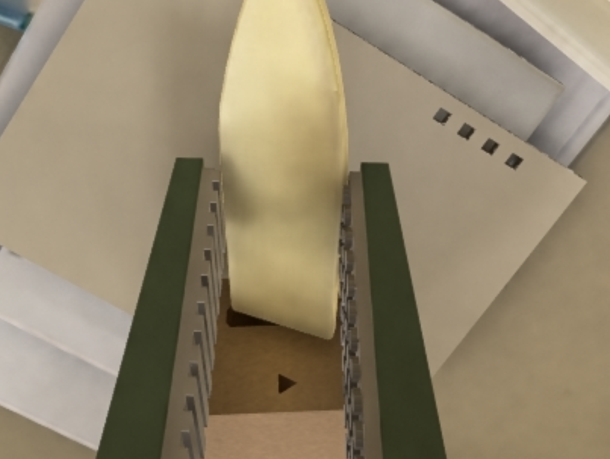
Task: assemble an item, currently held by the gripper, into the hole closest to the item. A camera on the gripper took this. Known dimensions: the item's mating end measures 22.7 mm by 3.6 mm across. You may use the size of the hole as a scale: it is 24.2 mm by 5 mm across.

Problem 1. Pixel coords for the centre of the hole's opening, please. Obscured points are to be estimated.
(282, 314)

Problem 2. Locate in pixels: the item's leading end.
(282, 319)

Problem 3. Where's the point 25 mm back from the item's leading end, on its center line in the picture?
(282, 246)

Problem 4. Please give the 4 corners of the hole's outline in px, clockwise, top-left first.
(226, 306), (337, 301), (339, 322), (225, 327)

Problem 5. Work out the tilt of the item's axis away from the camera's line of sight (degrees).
31 deg

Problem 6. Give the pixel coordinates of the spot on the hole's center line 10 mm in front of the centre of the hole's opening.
(281, 284)

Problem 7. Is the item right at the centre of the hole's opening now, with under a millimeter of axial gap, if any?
yes

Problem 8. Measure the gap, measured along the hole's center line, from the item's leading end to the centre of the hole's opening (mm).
0.6 mm

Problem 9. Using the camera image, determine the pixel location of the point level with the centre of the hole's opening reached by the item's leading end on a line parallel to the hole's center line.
(282, 321)

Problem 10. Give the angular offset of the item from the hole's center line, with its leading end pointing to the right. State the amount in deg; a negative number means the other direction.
-1

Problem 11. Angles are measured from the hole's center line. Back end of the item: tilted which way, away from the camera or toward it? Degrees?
Toward the camera, 4°

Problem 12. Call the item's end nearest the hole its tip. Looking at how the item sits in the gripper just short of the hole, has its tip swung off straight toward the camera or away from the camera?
Its tip has swung 4° away from the camera.

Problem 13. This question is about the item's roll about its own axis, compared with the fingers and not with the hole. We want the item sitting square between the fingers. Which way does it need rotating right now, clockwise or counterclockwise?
It needs rotating counterclockwise, by 16°.

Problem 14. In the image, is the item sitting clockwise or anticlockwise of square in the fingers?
clockwise

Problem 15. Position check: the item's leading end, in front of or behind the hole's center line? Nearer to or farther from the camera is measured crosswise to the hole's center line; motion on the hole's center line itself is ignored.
in front

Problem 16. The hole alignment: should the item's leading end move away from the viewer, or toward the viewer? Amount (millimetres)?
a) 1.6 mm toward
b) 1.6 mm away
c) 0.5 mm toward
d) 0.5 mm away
b

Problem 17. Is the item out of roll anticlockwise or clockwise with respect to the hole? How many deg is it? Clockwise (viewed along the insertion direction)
clockwise, 20 deg

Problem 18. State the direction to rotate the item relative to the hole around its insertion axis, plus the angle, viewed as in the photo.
counterclockwise, 20°
